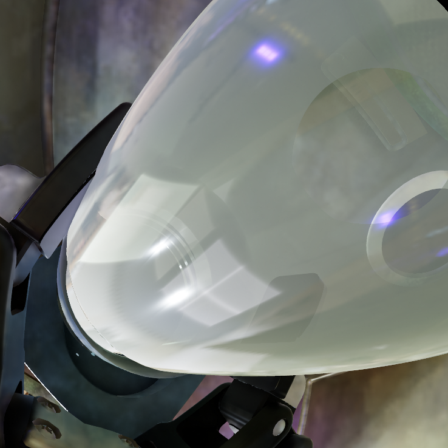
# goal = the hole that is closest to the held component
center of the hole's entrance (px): [132, 328]
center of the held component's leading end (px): [127, 291]
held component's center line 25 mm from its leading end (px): [155, 276]
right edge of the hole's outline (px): [190, 335]
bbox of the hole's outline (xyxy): [63, 265, 190, 397]
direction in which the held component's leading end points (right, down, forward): [-0.53, 0.30, 0.79]
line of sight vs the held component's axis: 27°
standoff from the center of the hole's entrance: 13.9 mm
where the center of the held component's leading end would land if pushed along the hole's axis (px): [117, 300]
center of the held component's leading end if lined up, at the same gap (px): [144, 323]
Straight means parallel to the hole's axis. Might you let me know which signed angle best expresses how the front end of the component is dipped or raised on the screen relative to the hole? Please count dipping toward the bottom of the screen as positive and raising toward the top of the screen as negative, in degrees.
-5°
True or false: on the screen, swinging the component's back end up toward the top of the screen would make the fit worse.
False
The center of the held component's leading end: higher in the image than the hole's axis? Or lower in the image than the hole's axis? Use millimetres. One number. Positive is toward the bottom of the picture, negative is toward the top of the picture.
-13.0
